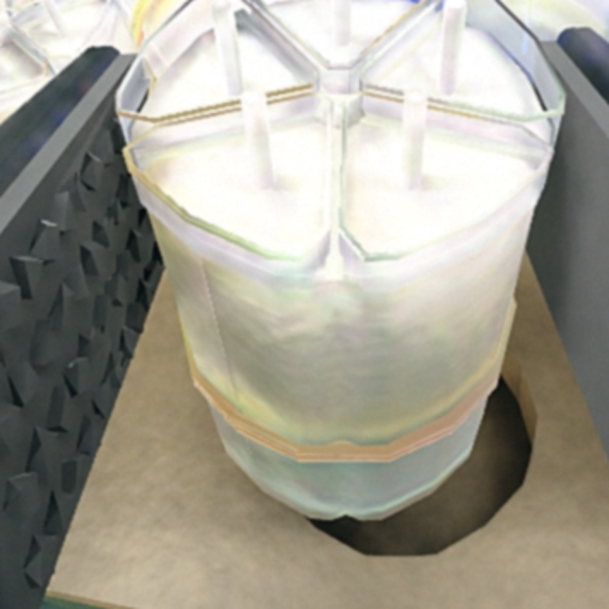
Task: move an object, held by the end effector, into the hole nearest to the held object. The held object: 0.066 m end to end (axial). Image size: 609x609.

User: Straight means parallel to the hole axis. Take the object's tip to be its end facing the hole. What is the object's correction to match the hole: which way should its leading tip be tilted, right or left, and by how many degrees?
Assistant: Right, 8 degrees
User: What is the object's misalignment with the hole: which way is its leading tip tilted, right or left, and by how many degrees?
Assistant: Left, 8 degrees
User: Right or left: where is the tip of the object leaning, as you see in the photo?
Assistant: left
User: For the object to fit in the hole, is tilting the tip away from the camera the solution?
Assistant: Yes
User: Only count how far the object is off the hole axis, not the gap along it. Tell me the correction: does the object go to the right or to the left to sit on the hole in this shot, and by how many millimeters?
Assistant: To the right, 5.8 millimeters
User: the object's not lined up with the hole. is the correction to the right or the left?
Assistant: to the right
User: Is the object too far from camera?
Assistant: Yes
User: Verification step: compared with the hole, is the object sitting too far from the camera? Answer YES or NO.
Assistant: YES
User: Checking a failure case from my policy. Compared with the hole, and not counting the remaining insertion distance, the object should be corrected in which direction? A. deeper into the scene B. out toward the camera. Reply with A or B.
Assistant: B
